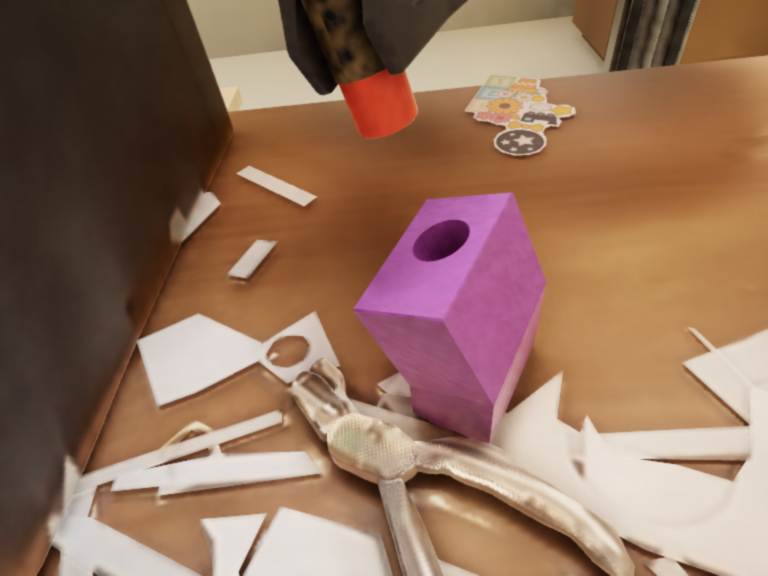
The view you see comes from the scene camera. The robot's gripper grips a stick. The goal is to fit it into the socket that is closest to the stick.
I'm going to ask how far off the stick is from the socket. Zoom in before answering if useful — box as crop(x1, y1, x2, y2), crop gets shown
crop(180, 0, 530, 350)
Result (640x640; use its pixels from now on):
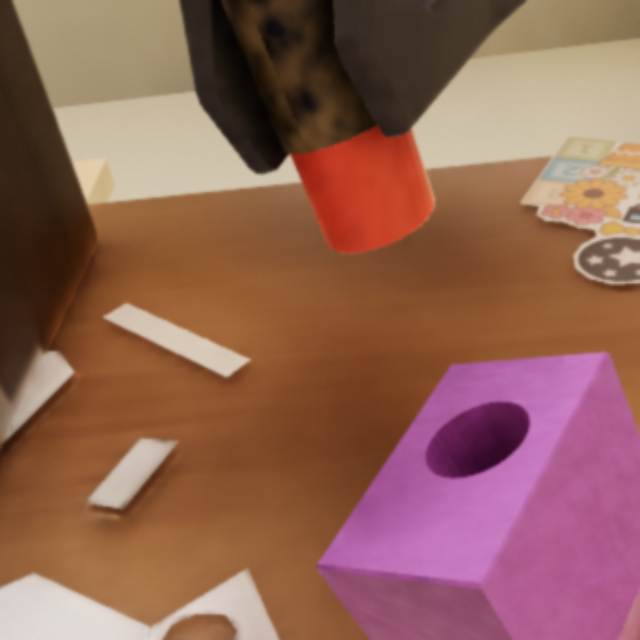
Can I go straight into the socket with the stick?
Not yet. Tilt the stick's tail end 7° left, pivoting on its leading end. Move the stick 2 mm left and 5 mm closer to the camera. Then guide it straight in.
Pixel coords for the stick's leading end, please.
(382, 227)
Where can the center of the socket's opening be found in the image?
(476, 438)
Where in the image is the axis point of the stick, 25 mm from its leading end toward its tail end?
(316, 47)
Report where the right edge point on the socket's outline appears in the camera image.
(527, 412)
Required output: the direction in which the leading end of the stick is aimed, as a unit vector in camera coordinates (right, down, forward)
[0.35, 0.73, 0.59]
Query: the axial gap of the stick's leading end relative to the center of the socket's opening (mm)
38 mm
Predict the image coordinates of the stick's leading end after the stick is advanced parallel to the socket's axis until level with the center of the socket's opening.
(480, 418)
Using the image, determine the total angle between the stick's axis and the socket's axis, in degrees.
7°
